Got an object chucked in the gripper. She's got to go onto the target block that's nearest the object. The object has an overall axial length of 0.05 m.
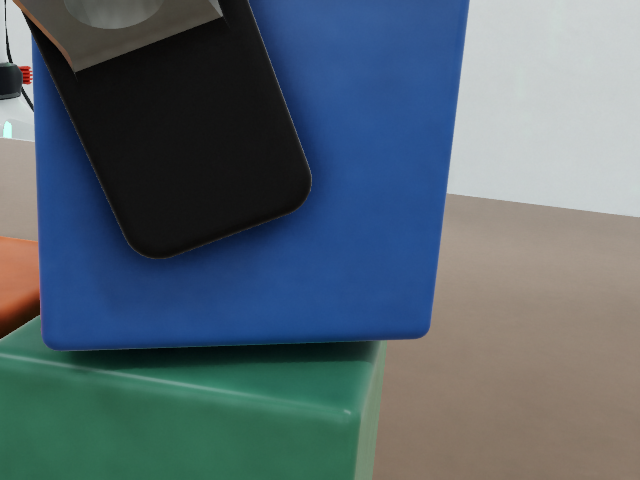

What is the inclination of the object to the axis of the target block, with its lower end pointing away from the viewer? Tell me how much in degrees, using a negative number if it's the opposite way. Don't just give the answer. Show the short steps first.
If it were straight, the object would be seen about 71° from end-on
It's seen about 71° from end-on
Its upper end leans 71 - 71 = 0°
=> 0

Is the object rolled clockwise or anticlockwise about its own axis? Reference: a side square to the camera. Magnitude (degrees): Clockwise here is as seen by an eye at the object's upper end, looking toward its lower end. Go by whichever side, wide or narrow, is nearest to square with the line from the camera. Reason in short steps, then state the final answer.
Across its lower end, its midline runs from (60, 287) to (375, 283)
Square to the camera, that would run from (64, 279) to (380, 289)
So it's rolled about 8° anticlockwise
=> anticlockwise, 8°

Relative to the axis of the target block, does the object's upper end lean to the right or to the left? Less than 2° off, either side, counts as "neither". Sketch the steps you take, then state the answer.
Lower end at (226, 285)
10 mm back along its center line: (228, 223)
If it were straight, that would be at (229, 223)
The difference has a component of 0.4 px to the left
At about 6.53 px/mm, that's 0.4 / 6.53 = 0.1 mm
Its upper end leans asin(0.1 / 10) = 1° that way, so its lower end points to the right
=> neither

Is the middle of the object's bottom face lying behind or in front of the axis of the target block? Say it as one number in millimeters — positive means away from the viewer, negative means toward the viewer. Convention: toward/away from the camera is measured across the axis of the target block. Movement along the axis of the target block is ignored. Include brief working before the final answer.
Lower end at (226, 285), target block at (220, 310)
Gap along the axis ≈ 2.8 mm
Pushed straight on, it lands at (225, 301)
Its miss has a component of 8.9 px away from the viewer
Scale that way ≈ 2.28 px/mm
Offset = 8.9 / 2.28 = 3.9 mm
=> 3.9

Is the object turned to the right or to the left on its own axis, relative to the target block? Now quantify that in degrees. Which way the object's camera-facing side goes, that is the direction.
right, 24°

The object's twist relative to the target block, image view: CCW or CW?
CCW

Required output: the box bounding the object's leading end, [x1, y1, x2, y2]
[40, 241, 432, 357]

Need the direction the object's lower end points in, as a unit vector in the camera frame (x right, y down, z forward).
[-0.07, 0.96, 0.26]

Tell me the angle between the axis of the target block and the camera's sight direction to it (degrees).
69°
